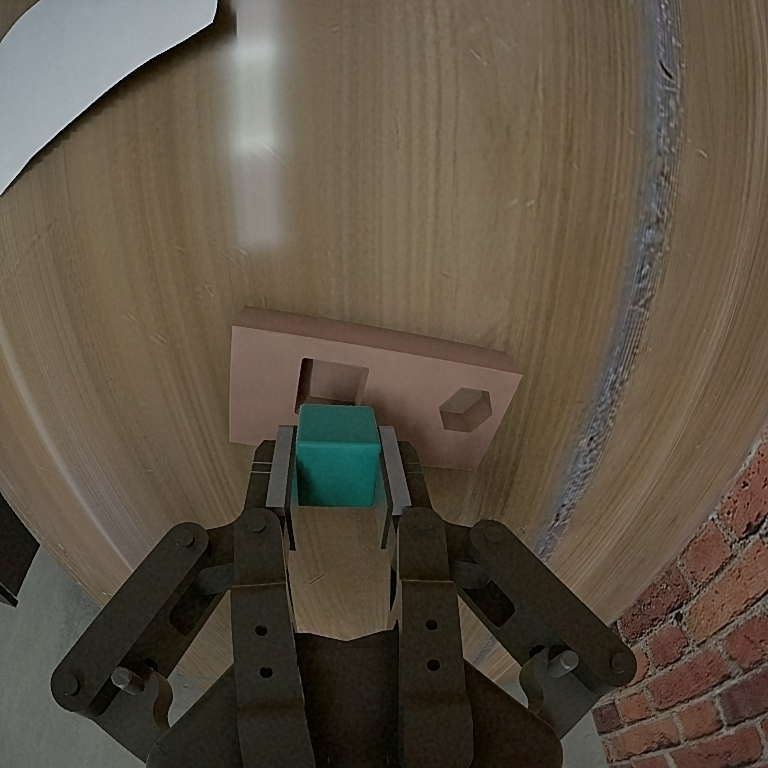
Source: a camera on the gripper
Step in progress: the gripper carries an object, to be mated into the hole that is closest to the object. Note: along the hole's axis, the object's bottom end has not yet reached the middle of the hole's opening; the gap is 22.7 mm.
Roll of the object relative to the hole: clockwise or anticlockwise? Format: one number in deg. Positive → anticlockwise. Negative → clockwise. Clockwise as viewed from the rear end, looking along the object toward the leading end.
6
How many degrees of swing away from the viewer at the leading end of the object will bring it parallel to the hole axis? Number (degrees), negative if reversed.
-7
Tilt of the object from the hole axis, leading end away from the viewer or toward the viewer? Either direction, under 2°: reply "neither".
away
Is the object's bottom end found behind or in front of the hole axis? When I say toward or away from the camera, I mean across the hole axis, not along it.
behind
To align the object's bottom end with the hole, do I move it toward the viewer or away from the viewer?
toward
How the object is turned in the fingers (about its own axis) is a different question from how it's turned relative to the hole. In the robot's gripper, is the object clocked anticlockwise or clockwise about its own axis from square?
clockwise
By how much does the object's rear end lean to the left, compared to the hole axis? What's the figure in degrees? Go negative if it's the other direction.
-1
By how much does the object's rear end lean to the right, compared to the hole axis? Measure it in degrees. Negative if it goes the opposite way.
1
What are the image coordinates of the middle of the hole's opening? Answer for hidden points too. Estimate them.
(330, 391)
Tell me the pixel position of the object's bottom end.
(334, 435)
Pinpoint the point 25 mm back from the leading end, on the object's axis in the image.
(336, 477)
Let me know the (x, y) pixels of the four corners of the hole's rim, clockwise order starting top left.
(302, 357), (369, 367), (356, 422), (294, 413)
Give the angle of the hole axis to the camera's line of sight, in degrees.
33°
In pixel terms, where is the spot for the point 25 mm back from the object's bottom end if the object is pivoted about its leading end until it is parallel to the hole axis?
(335, 484)
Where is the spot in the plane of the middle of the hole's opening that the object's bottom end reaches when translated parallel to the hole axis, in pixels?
(334, 400)
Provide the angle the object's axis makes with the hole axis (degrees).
7°
